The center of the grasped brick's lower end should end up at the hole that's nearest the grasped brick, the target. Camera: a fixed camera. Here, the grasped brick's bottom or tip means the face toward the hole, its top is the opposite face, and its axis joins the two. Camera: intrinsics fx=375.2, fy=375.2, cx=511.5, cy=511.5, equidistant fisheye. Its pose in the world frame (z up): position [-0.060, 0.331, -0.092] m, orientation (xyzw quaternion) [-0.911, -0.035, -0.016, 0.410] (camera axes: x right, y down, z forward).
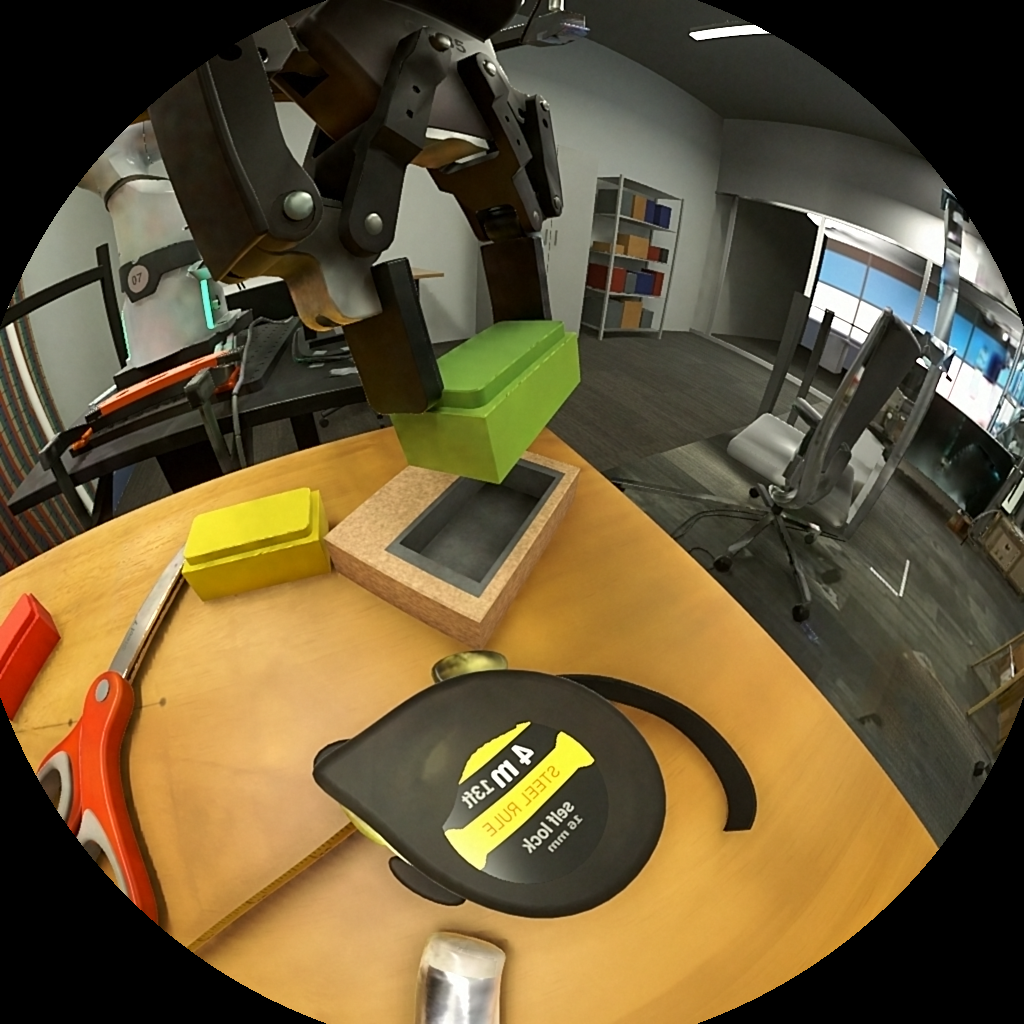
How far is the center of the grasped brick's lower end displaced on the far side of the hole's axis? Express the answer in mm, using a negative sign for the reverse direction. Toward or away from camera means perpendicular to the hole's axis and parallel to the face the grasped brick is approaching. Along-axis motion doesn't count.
0.3
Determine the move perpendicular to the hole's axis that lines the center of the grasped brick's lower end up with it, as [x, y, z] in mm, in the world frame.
[-5.5, -0.7, 0.0]
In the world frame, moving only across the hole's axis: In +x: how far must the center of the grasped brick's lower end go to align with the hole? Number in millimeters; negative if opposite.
-5.5
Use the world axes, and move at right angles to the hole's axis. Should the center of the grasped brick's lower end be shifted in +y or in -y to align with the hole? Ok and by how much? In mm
0.7 mm -y
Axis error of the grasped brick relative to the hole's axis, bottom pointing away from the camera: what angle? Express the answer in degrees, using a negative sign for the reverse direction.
1
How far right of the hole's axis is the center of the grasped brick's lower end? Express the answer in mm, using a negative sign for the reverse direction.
5.5
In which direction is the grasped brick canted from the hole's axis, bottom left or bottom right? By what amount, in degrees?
12° right
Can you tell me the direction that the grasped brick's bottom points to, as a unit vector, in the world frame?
[0.21, 0.03, -0.98]
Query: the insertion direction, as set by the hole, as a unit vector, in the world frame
[0.00, 0.00, -1.00]
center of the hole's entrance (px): [485, 506]
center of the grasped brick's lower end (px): [504, 416]
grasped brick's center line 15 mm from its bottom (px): [496, 374]
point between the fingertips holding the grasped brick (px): [482, 377]
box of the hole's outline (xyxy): [398, 454, 556, 583]
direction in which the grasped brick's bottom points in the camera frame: [0.15, 0.73, 0.67]
